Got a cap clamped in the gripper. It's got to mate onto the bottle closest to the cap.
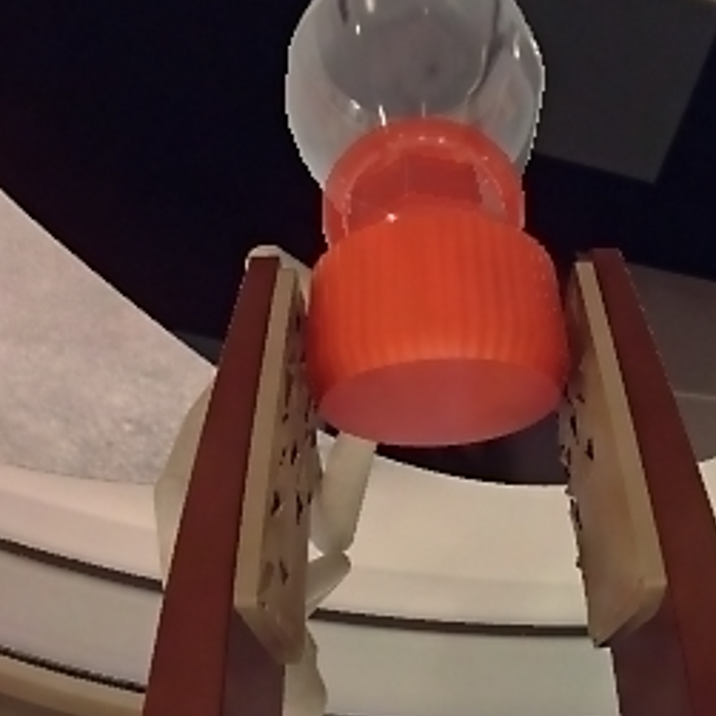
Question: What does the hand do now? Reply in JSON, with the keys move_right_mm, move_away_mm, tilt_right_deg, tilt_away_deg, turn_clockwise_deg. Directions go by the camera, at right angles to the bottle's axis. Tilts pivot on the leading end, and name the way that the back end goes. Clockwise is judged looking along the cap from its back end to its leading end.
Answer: {"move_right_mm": -0.4, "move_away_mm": 2.8, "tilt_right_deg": 1, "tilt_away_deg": -25, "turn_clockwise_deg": 0}

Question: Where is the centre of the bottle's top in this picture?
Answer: [428, 273]

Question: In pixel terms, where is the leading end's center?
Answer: [432, 288]

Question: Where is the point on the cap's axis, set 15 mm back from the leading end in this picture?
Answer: [439, 400]

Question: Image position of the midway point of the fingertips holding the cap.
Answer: [436, 324]

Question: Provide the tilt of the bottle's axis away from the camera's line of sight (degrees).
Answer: 33 degrees

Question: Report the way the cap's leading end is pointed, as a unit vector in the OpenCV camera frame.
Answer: [-0.07, -0.81, 0.58]

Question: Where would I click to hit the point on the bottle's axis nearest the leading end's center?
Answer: [430, 306]

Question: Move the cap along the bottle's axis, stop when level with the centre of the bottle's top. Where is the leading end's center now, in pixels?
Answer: [430, 255]

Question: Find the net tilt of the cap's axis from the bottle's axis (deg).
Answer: 25 degrees
